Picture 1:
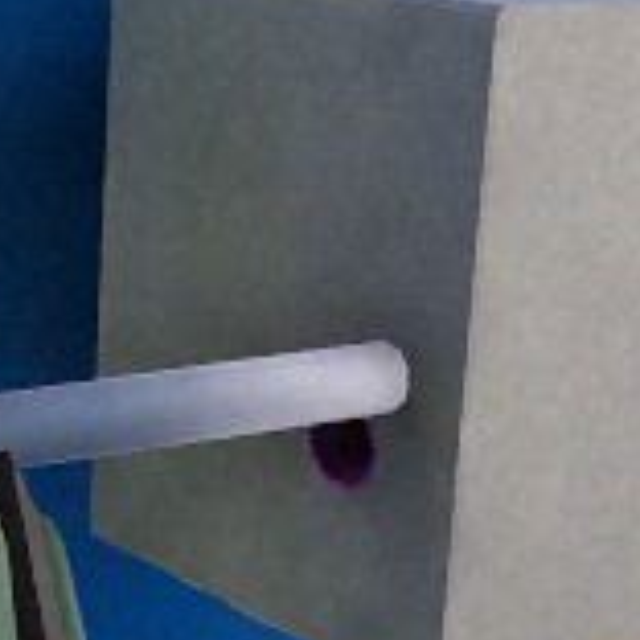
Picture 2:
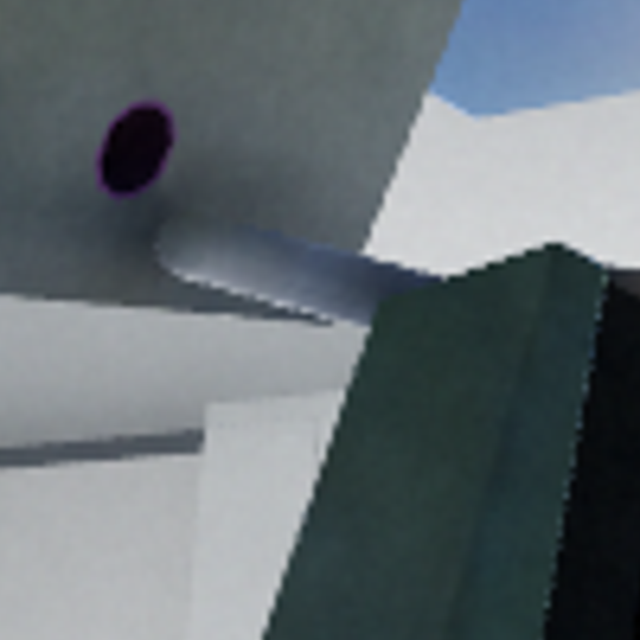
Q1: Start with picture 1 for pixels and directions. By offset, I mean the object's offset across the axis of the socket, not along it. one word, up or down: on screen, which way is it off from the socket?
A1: up
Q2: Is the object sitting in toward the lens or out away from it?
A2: in
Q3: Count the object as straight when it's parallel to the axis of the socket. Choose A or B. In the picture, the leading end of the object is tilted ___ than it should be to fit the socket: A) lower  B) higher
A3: A
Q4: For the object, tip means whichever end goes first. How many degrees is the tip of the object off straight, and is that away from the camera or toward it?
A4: 12°, toward the camera
